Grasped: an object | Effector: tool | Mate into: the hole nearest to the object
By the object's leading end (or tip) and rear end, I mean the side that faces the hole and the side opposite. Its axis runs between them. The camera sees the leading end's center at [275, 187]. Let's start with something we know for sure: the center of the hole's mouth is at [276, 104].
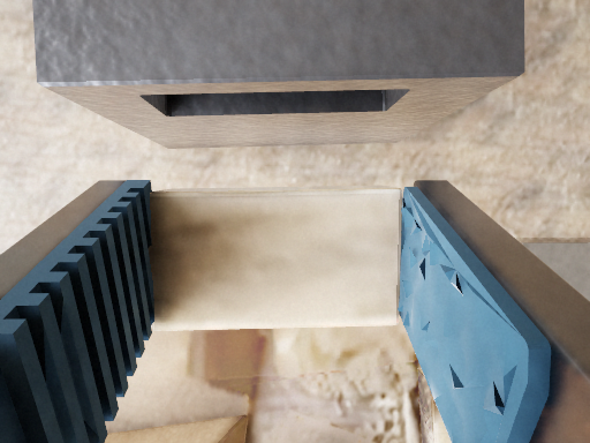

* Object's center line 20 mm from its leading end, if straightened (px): [278, 294]
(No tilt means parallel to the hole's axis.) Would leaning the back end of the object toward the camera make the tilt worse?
No
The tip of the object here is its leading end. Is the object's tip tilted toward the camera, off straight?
Yes.
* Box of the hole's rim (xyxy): [138, 88, 411, 116]
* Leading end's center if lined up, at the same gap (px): [279, 188]
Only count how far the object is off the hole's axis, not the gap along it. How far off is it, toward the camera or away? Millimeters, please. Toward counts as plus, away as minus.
+3.0 mm
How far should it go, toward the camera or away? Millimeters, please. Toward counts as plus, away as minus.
-3.0 mm
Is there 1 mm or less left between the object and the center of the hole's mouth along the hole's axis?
No
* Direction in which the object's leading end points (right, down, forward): [-0.02, -0.99, -0.12]
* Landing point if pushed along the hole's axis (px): [272, 100]
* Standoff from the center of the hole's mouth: 16.0 mm
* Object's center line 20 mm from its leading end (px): [278, 292]
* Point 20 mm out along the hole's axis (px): [280, 209]
